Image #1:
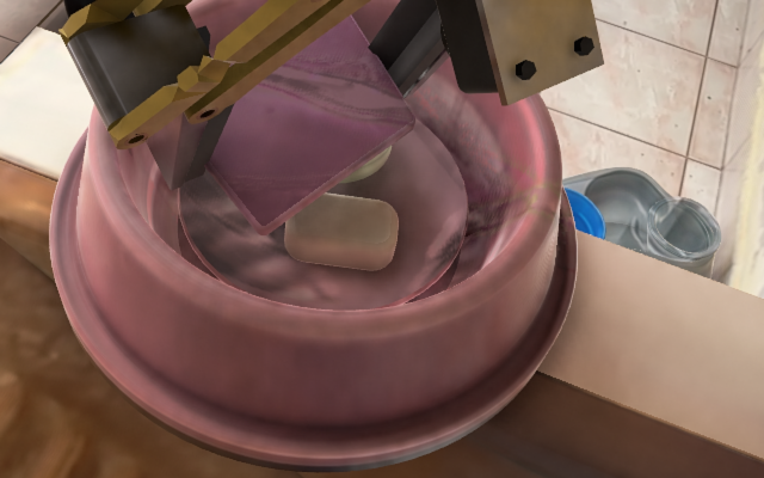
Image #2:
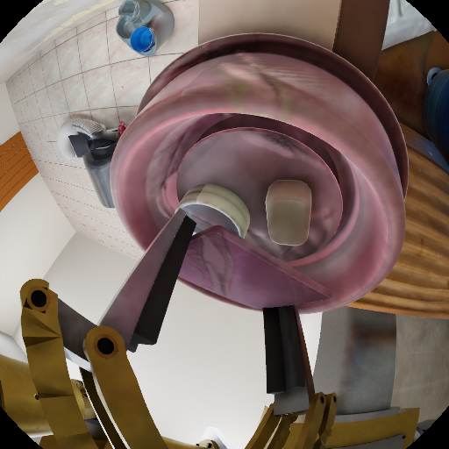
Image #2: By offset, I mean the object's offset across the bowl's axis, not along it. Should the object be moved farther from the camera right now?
No
